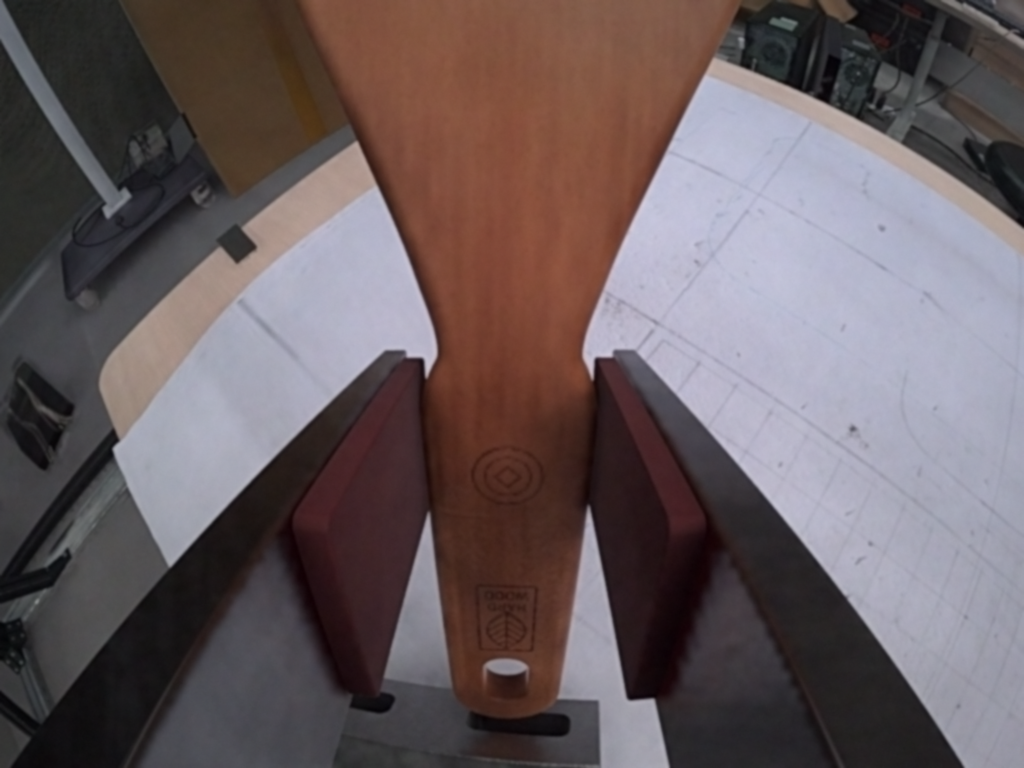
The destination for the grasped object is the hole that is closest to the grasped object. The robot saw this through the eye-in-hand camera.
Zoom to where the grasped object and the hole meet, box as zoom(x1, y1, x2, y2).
zoom(290, 348, 710, 768)
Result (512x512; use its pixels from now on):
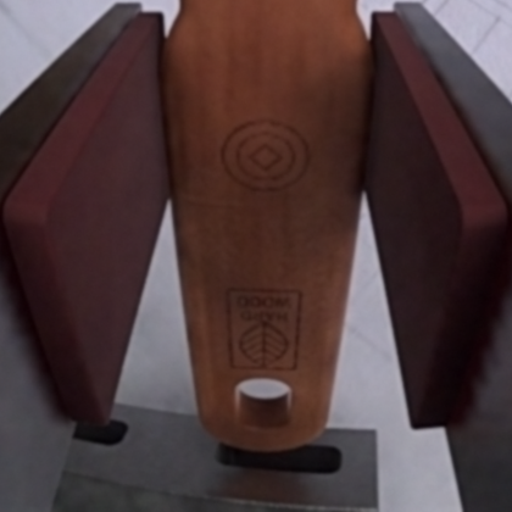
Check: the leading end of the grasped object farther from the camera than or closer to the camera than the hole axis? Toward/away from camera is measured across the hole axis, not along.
Farther
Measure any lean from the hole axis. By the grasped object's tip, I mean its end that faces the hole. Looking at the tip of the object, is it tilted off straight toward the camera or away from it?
Away
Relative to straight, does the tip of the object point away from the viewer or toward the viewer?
away
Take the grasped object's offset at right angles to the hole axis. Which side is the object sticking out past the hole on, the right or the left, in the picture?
left
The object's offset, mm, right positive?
-3.2 mm
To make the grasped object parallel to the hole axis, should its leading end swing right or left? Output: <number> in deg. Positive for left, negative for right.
0
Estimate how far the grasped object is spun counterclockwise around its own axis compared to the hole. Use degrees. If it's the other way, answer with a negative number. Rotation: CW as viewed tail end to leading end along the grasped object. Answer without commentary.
6
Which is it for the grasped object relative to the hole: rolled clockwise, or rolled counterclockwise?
Counterclockwise
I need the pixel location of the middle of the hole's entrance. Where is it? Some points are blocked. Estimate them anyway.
(278, 456)
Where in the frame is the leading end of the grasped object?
(263, 438)
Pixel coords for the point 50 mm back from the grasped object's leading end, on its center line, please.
(264, 288)
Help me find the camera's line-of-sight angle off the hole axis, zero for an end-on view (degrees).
48°
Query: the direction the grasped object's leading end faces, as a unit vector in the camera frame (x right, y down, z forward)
[-0.01, 0.90, 0.43]
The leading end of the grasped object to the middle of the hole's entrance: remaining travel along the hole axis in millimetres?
3.2 mm
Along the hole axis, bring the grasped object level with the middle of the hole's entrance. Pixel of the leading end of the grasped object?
(263, 449)
